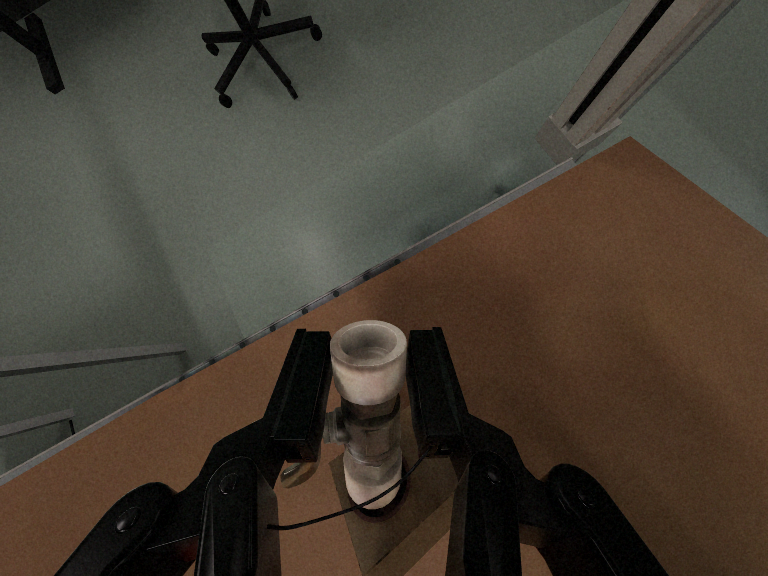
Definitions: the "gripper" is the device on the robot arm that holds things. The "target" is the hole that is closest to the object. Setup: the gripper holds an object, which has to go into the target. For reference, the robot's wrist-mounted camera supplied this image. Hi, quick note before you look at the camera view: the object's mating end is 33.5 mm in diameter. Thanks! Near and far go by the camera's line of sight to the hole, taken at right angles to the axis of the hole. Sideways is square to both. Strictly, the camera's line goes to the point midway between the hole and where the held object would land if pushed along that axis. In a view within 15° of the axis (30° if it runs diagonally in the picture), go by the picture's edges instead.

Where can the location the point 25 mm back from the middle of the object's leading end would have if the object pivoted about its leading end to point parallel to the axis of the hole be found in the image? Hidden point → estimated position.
[361, 451]
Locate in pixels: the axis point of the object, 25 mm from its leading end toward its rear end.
[372, 448]
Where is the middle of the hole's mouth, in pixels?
[378, 479]
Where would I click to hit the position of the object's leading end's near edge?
[387, 505]
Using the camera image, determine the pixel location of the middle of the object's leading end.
[373, 475]
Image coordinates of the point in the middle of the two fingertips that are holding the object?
[369, 340]
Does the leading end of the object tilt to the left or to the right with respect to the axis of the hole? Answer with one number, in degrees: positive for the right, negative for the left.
-13.4
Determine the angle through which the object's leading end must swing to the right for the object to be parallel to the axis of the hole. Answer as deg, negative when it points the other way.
13.4
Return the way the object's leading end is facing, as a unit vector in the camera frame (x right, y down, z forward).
[0.00, 0.92, 0.40]
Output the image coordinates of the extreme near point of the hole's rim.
[393, 509]
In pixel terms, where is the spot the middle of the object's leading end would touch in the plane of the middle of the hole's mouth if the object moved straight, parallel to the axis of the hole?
[376, 480]
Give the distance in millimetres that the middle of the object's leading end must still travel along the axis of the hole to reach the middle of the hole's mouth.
6.3 mm
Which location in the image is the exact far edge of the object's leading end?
[362, 450]
